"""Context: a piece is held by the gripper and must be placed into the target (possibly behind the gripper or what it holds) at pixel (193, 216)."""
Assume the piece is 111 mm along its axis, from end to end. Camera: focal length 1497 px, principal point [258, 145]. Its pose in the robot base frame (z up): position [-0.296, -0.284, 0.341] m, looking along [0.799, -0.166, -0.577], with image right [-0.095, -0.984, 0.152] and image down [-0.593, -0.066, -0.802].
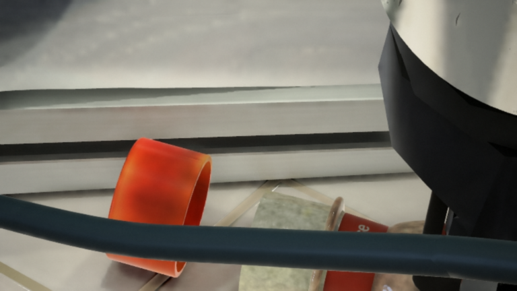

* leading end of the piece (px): [254, 245]
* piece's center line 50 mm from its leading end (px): [400, 281]
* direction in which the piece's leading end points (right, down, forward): [-0.96, -0.23, 0.15]
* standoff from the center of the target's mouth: 22.5 mm
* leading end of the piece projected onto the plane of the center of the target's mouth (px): [190, 227]
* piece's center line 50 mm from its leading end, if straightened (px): [399, 285]

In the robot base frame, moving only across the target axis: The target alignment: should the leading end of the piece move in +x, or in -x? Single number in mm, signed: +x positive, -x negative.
3.3

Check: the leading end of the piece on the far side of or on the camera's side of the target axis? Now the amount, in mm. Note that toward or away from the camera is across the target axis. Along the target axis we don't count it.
Unclear from this view: somewhere between 5.0 mm to the camera's side and 6.0 mm to the far side. A closer look or another angle would help.

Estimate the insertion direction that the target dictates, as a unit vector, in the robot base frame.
[0.33, 0.94, 0.00]

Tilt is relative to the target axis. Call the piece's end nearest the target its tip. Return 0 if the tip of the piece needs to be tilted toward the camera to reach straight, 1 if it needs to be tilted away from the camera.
0

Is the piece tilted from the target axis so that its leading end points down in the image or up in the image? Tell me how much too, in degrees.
down, 1.4 deg

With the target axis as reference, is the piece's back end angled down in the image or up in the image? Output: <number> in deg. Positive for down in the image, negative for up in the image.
-1.4
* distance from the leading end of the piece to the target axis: 4.0 mm
